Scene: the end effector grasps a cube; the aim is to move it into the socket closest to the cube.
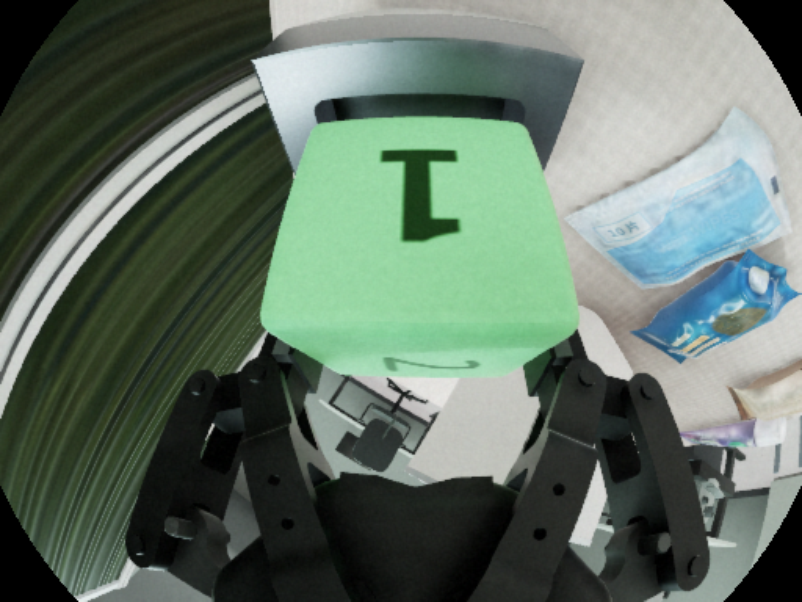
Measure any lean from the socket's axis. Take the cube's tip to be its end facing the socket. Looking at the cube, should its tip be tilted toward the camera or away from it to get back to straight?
away
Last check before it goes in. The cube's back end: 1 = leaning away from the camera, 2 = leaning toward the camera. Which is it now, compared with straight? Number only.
1
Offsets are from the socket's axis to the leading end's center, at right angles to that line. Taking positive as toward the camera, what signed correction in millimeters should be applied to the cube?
+3.1 mm
